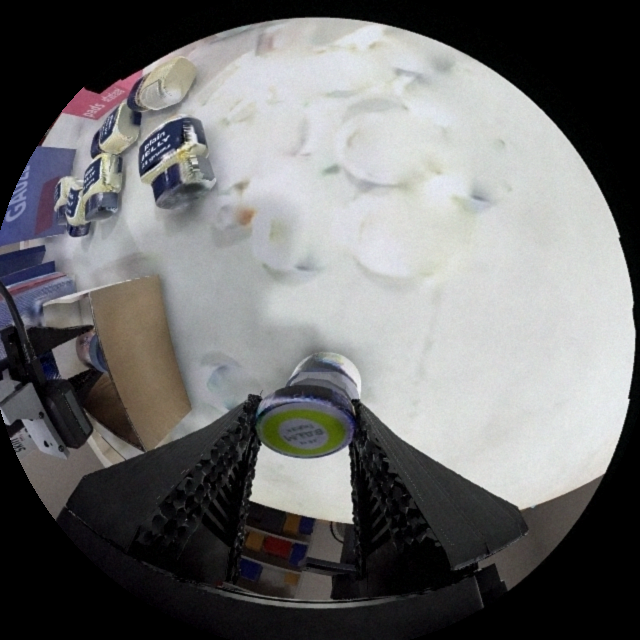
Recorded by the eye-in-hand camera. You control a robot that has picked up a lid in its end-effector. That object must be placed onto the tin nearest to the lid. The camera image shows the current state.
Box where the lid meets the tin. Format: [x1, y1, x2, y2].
[260, 350, 420, 510]
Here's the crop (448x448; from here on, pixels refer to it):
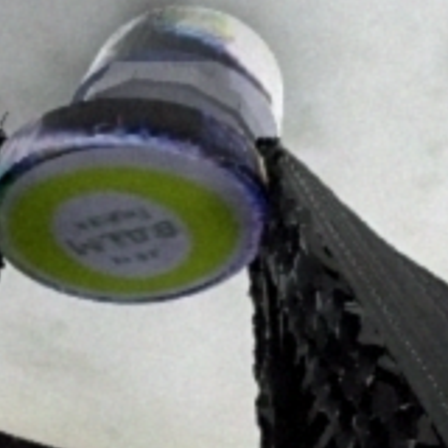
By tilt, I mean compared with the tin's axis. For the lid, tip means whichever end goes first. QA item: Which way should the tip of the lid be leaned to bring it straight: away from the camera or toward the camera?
The tip should be leaned 4° away from the camera.
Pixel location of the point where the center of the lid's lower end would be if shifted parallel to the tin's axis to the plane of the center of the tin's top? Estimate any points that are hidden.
[151, 133]
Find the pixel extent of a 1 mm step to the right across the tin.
5.8
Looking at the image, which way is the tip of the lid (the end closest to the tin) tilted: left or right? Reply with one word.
left
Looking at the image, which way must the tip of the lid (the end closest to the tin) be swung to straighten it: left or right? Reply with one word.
right
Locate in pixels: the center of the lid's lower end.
[126, 199]
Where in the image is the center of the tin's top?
[162, 164]
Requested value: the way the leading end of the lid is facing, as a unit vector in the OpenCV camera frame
[0.00, -0.42, 0.91]
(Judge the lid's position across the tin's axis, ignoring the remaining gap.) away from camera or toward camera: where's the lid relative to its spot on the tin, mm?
toward camera, 6 mm
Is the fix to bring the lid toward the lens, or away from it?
Away from the lens, 6 mm.
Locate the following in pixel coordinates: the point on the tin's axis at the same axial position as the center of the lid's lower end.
[140, 231]
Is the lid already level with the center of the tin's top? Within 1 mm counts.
no
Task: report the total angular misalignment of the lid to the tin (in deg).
13°
